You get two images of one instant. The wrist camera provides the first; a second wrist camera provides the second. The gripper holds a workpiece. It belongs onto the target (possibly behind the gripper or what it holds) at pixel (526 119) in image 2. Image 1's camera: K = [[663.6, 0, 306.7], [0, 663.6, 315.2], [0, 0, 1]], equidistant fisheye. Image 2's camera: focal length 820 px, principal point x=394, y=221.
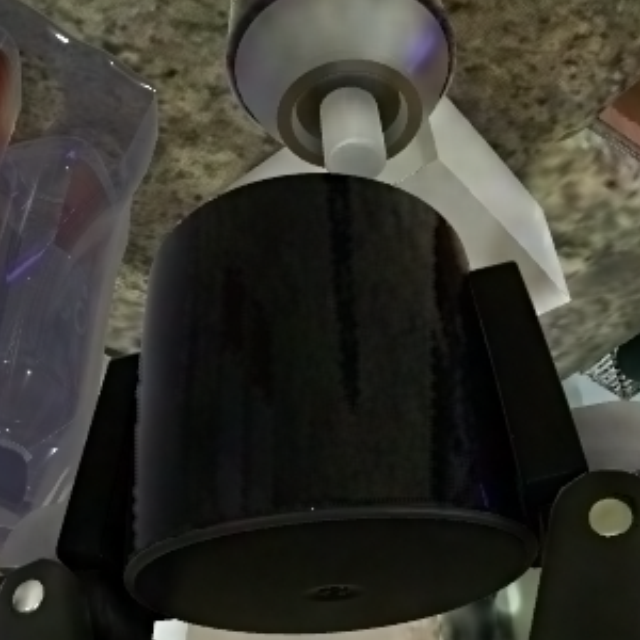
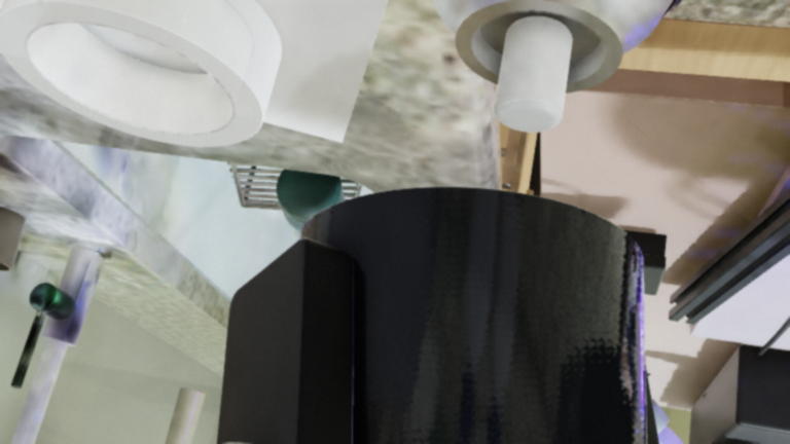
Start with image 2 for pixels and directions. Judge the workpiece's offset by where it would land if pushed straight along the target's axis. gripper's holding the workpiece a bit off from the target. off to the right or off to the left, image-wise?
to the left
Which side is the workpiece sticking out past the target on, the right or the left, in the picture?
left
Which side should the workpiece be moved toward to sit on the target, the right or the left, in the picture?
right
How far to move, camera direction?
8.1 mm away from the camera.
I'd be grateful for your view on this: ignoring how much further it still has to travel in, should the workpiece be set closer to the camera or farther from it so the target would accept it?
farther
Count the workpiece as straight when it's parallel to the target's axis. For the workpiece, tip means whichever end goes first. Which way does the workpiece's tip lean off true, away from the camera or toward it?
Away
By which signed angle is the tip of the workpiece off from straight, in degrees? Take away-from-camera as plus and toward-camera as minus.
+3°
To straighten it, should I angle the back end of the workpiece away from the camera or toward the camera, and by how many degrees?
Away from the camera, 3 degrees
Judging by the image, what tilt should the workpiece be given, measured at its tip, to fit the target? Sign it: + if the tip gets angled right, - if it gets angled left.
6°
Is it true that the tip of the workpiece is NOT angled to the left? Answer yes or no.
no
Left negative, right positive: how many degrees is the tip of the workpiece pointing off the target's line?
-6°
